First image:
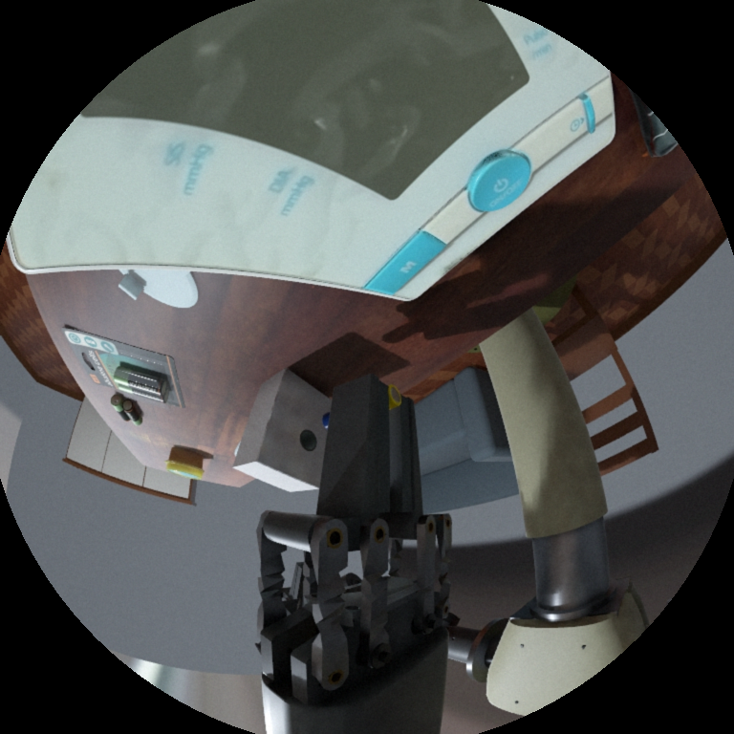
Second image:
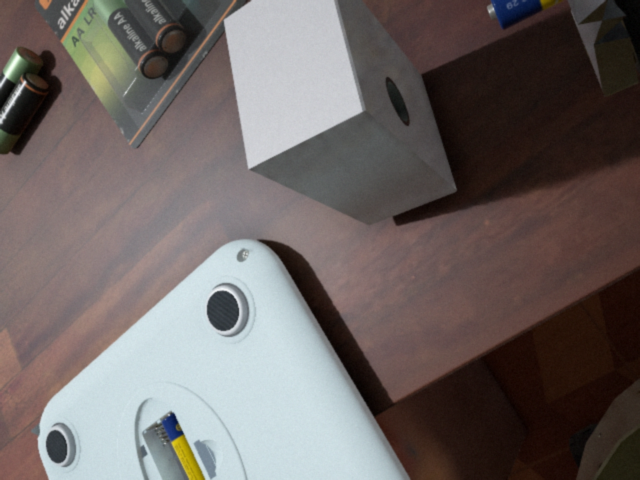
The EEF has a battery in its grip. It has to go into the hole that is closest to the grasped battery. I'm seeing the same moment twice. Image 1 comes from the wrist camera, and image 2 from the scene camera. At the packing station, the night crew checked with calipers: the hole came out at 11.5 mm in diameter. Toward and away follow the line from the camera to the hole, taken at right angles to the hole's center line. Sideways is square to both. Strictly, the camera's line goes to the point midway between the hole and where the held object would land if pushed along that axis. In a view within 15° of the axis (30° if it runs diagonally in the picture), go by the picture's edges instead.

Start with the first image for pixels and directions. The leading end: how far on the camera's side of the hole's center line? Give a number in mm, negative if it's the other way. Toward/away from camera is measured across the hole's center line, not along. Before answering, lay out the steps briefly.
The first image: leading end at (326, 422), hole at (308, 440)
The second image: leading end at (489, 13), hole at (397, 101)
Let g be the gap along the axis, d the offset away from the first image's camera, and s the offset downward in the first image
s ≈ -6.1 mm
In the first image it looks 12.4 mm out along the axis: 0.67 g + 0.75 d + 0.02 s = 12.4
In the second image it looks 28.8 mm out along the axis: 0.97 g + 0.03 d - 0.22 s = 28.8
Solving: g = 28.6 mm, d = -8.8 mm
Final answer: 8.8
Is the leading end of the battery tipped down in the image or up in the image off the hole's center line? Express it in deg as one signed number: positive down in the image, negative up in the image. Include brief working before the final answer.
Leading end at (326, 422)
30 mm back along its center line: (370, 405)
If it were straight, that would be at (370, 406)
The difference has a component of 0.9 px up in the image
At about 2.11 px/mm, that's 0.9 / 2.11 = 0.4 mm
Its rear end leans asin(0.4 / 30) = 1° that way, so its leading end points down in the image
Final answer: 1
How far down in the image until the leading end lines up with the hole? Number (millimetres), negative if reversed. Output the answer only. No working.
6.1
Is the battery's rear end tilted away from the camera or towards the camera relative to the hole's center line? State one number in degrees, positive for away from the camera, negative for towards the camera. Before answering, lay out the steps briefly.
Leading end at (326, 422)
30 mm back along its center line: (370, 405)
If it were straight, that would be at (370, 406)
The difference has a component of 0.6 px away from the camera
At about 1.16 px/mm, that's 0.6 / 1.16 = 0.5 mm
Its rear end leans asin(0.5 / 30) = 1° that way, so its leading end points towards the camera
Final answer: 1
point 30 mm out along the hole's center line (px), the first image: (342, 429)
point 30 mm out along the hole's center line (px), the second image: (509, 46)
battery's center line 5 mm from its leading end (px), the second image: (509, 3)
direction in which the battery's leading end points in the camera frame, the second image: [-0.84, 0.32, 0.43]
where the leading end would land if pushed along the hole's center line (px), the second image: (387, 68)
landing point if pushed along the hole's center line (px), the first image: (295, 434)
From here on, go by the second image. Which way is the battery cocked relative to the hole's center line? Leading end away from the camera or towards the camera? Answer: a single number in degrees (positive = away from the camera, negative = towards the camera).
-1
